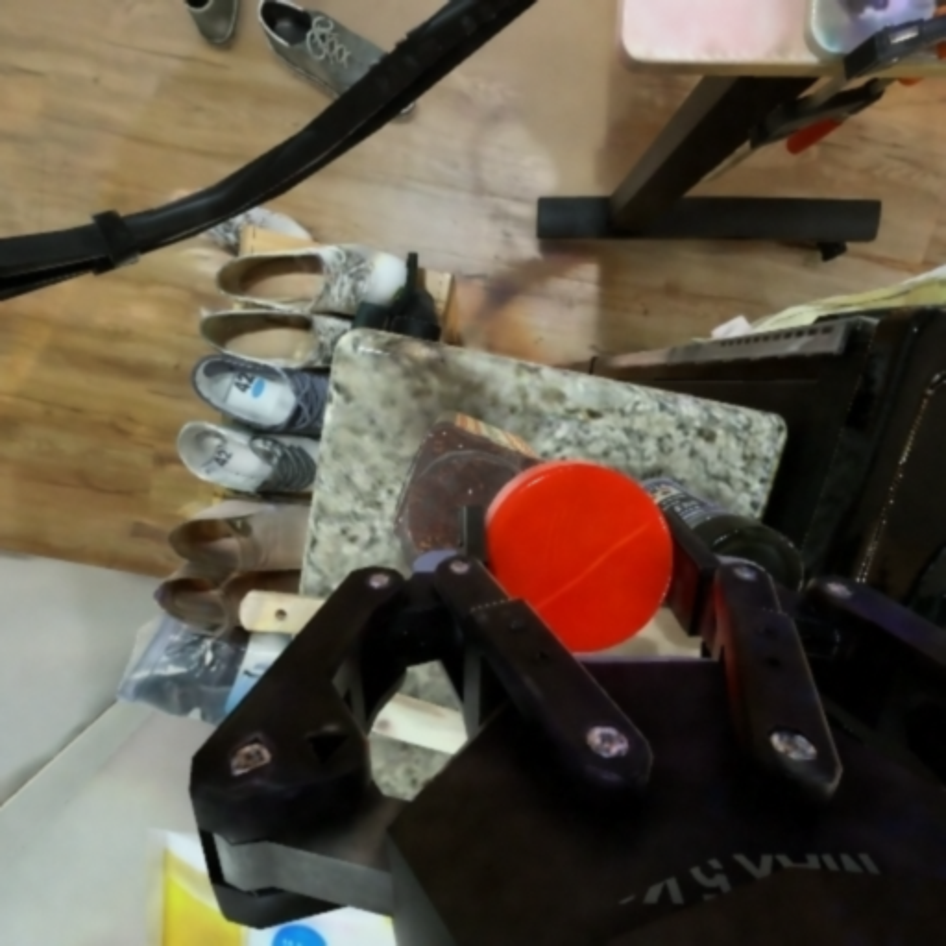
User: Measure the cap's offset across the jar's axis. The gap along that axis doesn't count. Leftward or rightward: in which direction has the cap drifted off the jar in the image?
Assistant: Rightward
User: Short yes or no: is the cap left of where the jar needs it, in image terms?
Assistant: No
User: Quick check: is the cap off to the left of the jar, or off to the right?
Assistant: It's off to the right.
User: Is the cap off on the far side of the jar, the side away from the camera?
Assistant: Yes
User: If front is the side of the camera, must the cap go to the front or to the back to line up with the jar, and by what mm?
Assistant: To the front, 9.9 mm.
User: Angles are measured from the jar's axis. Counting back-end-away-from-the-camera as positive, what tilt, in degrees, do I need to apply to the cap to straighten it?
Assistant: 6 degrees
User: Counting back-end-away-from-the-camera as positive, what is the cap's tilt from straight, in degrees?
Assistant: -6 degrees
